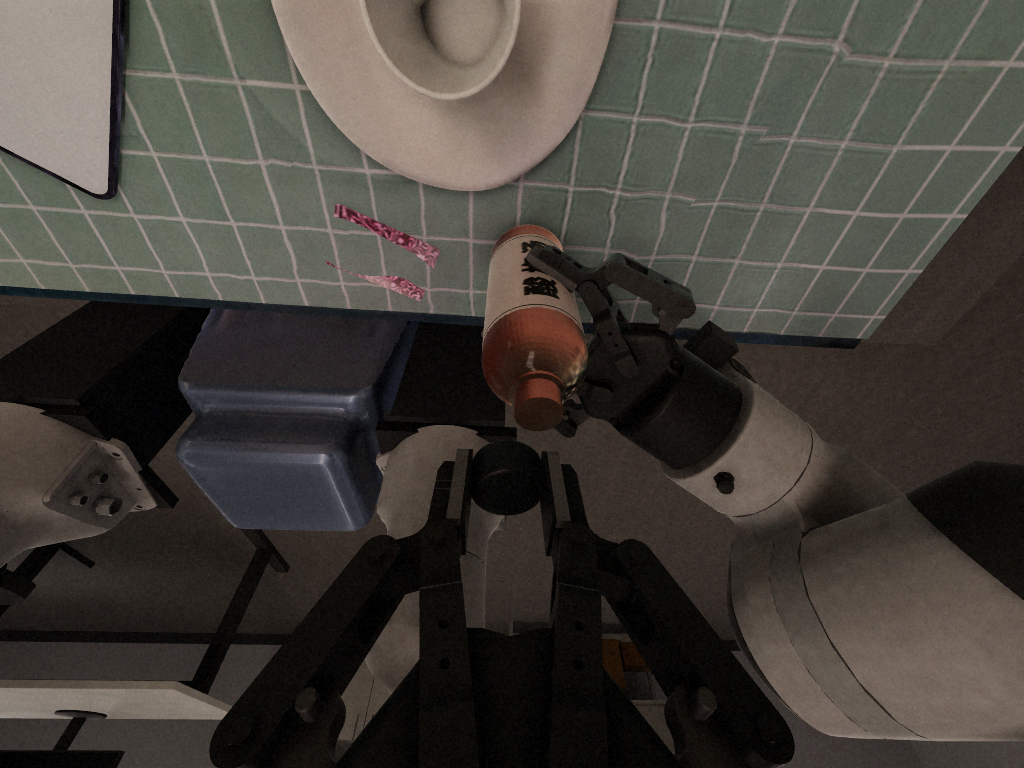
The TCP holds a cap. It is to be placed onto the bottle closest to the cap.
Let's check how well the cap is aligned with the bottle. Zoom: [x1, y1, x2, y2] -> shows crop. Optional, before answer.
[410, 370, 610, 570]
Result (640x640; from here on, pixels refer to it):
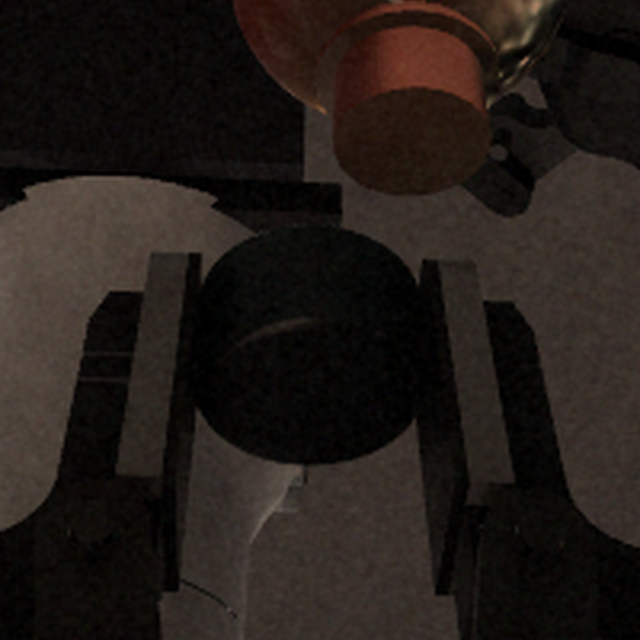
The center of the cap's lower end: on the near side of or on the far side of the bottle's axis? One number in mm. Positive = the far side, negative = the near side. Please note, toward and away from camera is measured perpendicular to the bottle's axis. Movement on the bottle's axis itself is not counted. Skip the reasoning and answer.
-1.4
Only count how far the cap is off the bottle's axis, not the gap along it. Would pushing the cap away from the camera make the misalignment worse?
No
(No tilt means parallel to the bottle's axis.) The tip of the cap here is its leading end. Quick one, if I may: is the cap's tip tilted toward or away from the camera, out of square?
Away
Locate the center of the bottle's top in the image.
(412, 144)
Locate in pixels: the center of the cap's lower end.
(310, 304)
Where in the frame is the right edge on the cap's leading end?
(420, 300)
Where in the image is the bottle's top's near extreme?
(412, 87)
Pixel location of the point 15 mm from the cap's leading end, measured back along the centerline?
(309, 390)
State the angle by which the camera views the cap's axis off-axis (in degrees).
47 deg
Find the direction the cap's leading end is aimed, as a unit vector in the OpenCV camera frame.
[-0.01, -0.58, 0.82]
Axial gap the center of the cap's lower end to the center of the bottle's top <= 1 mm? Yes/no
No
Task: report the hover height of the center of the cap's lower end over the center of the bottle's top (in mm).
31.3 mm
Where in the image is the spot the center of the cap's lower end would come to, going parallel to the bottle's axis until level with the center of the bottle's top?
(311, 141)
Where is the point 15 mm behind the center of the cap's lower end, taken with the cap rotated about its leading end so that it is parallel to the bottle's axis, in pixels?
(309, 398)
